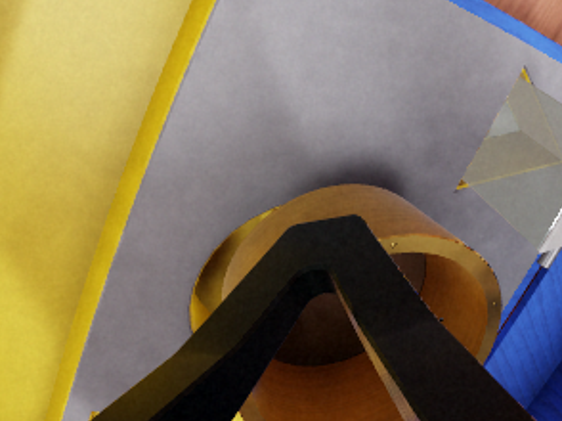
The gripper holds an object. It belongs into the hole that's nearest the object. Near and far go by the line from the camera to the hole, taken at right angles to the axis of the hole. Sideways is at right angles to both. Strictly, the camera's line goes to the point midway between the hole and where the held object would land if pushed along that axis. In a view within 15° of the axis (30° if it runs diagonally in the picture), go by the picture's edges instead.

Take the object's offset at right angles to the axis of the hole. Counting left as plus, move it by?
8.1 mm

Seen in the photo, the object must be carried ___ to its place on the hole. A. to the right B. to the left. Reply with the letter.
B

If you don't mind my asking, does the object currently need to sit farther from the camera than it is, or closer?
farther
